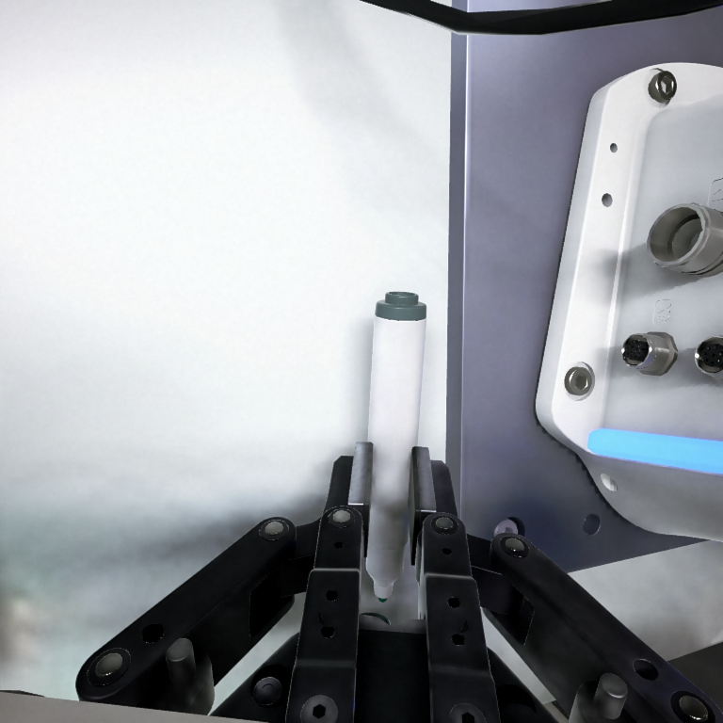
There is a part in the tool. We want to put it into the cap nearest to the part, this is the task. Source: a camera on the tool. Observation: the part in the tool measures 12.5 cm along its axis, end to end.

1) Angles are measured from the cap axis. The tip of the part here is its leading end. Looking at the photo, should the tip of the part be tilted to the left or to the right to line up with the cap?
To the right.
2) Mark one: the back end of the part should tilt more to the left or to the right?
left
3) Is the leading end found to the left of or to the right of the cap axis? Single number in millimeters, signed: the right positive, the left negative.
5
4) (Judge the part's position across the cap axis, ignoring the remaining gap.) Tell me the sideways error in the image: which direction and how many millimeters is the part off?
Right, 5 mm
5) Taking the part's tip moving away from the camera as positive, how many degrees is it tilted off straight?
11°
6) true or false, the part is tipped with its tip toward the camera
false
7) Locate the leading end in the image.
[382, 600]
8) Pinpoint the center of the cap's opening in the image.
[369, 624]
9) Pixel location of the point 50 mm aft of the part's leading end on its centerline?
[389, 491]
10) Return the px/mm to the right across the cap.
2.4
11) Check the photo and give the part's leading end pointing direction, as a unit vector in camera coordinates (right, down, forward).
[-0.04, 0.96, 0.27]
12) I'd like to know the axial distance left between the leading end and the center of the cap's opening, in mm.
10 mm
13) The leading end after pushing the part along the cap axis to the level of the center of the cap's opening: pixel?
[382, 624]
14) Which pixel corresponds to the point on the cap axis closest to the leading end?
[369, 600]
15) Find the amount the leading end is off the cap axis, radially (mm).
5 mm
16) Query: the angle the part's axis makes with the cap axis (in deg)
11°
